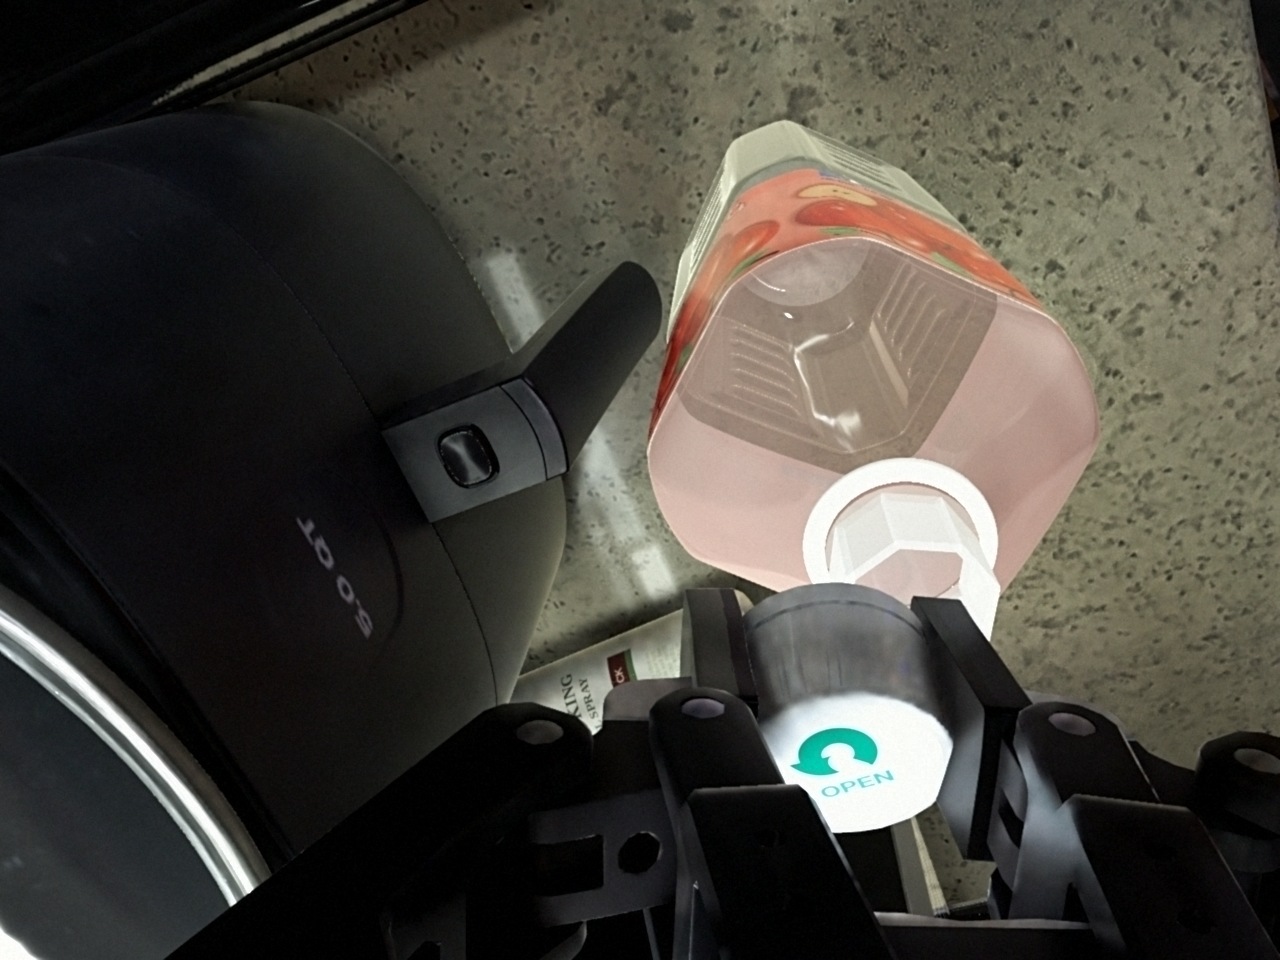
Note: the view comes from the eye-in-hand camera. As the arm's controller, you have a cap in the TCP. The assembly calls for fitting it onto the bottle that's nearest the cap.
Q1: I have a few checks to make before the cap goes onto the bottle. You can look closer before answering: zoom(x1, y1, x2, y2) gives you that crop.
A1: zoom(530, 410, 1060, 940)
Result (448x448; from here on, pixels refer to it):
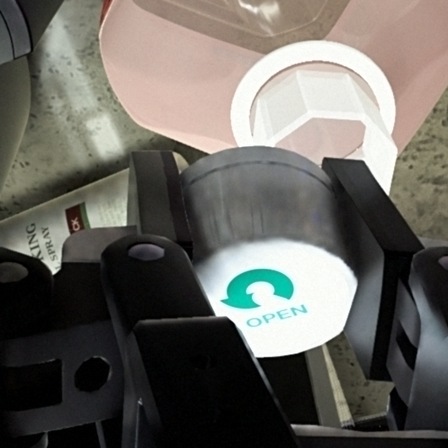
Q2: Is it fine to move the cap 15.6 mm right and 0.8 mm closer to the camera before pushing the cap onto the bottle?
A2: Not yet. Tilt the cap's rear end 12 degrees closer to the camera, pivoting on its leading end. Then make that move, and slide it straight on.
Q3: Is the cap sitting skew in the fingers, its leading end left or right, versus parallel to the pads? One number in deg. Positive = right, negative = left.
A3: 0
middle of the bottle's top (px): [328, 168]
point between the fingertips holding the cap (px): [241, 204]
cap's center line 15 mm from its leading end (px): [259, 275]
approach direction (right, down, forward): [0.07, -0.40, 0.91]
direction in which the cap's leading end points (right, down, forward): [0.03, -0.59, 0.81]
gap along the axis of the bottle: 6.6 mm
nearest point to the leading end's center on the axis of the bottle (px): [334, 188]
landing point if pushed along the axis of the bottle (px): [245, 190]
